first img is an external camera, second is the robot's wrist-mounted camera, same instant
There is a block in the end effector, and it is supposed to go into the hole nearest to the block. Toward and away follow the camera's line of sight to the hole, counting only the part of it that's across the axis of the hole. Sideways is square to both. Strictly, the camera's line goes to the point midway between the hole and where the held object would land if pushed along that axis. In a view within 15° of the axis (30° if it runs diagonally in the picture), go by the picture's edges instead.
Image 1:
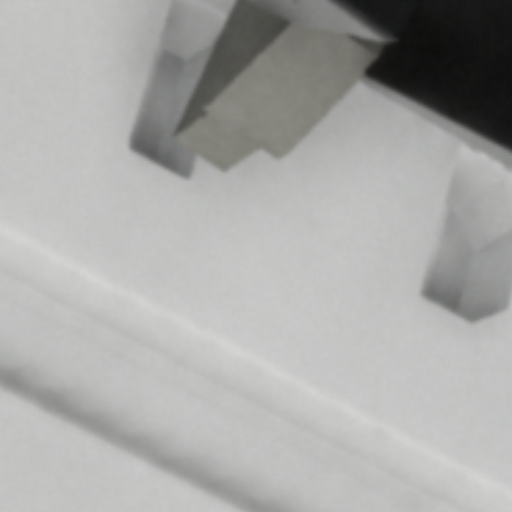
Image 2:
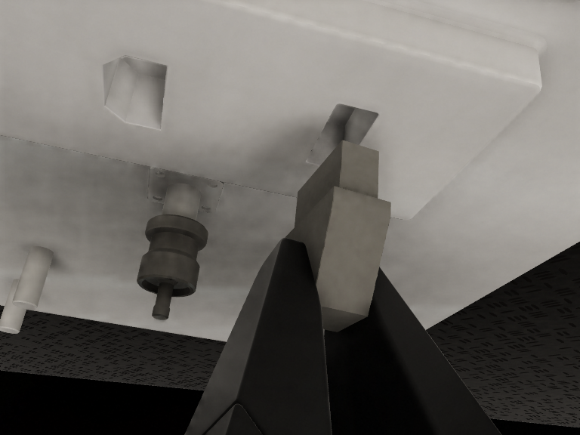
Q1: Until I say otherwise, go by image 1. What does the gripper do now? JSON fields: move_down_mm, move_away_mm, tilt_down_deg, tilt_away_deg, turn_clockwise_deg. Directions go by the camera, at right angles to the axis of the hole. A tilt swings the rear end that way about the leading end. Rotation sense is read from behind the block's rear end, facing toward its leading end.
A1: {"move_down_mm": -2.8, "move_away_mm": 2.1, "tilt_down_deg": 0, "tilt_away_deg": 1, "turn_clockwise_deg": -7}
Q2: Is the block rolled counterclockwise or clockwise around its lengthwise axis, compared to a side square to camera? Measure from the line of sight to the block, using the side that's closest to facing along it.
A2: counterclockwise
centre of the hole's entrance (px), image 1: [183, 84]
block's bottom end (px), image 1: [230, 84]
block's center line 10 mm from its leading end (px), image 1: [280, 50]
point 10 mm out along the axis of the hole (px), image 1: [232, 50]
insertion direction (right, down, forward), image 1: [-0.51, 0.32, 0.80]
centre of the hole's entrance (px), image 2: [339, 140]
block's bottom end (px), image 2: [335, 173]
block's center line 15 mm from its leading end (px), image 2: [330, 253]
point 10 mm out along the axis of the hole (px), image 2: [336, 187]
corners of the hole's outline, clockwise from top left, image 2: [337, 103], [379, 114], [342, 170], [305, 162]
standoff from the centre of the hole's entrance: 9.2 mm
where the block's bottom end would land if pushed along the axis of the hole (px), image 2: [338, 128]
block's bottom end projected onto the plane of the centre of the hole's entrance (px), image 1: [185, 116]
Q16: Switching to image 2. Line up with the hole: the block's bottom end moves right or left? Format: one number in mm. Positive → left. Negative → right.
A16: -0.3
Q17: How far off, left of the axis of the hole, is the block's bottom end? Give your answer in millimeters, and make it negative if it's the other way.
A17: 0.3
